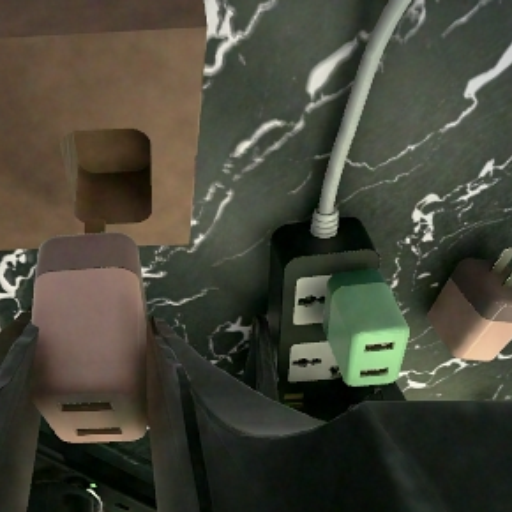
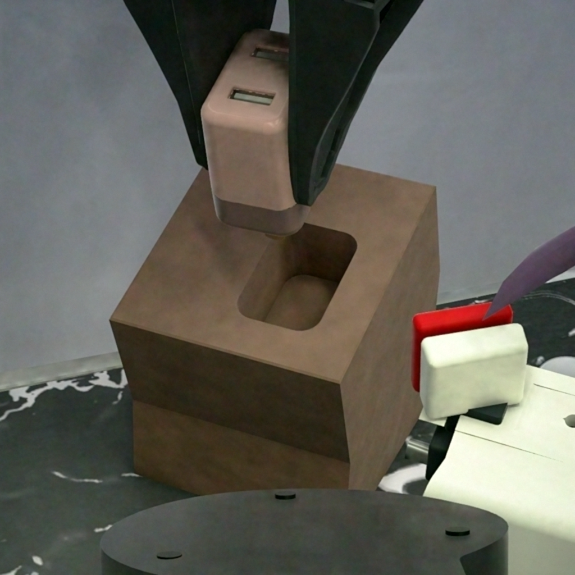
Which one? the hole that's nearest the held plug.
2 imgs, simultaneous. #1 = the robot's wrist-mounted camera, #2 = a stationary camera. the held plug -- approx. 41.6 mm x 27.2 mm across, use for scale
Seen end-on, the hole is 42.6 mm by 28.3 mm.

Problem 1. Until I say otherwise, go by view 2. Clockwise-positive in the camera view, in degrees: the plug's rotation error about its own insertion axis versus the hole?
-4°
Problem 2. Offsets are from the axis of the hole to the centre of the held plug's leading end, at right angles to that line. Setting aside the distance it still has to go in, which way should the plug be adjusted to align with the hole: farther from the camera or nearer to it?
Nearer
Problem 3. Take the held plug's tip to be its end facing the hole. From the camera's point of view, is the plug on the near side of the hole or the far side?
The far side.
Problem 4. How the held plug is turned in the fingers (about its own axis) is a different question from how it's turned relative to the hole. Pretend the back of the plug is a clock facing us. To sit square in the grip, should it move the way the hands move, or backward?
It should move the way the hands move, 9°.
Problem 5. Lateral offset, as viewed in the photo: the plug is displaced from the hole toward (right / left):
Left
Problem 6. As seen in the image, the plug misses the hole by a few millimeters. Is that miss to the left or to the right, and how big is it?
To the left, 2.2 mm
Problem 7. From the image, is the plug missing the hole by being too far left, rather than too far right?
Yes
